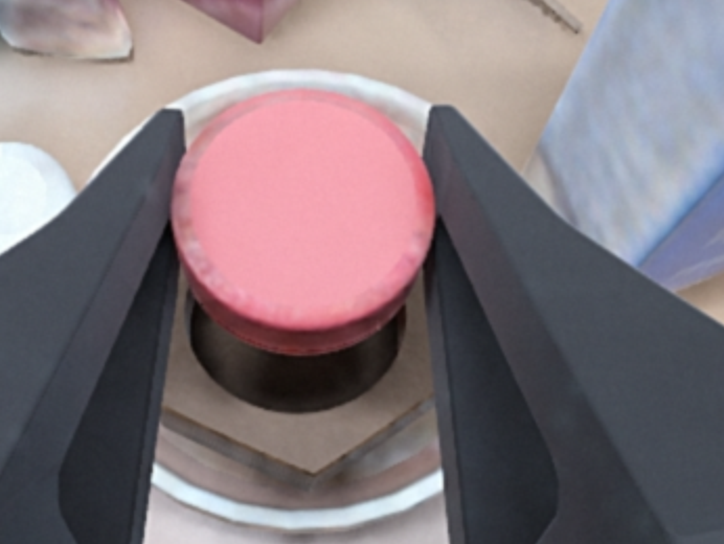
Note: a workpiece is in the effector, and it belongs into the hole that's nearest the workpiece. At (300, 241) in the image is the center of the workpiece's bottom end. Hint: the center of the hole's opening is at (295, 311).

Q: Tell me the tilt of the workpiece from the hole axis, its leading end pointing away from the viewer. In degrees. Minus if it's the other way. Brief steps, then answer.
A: Leading end at (300, 241)
10 mm back along its center line: (302, 219)
If it were straight, that would be at (302, 212)
The difference has a component of 7.0 px toward the viewer
At about 7.11 px/mm, that's 7.0 / 7.11 = 1.0 mm
Its upper end leans asin(1.0 / 10) = 6° that way, so its leading end points away from the viewer
Final answer: 6
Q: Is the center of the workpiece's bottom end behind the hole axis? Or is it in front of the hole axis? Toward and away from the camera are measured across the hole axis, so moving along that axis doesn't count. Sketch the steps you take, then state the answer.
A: Leading end at (300, 241), hole at (295, 311)
Gap along the axis ≈ 27.7 mm
Pushed straight in, it lands at (296, 301)
Its miss has a component of 9.1 px away from the viewer
Scale that way ≈ 5.64 px/mm
Offset = 9.1 / 5.64 = 1.6 mm
Final answer: behind
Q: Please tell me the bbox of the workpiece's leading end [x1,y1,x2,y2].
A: [179, 134, 420, 355]
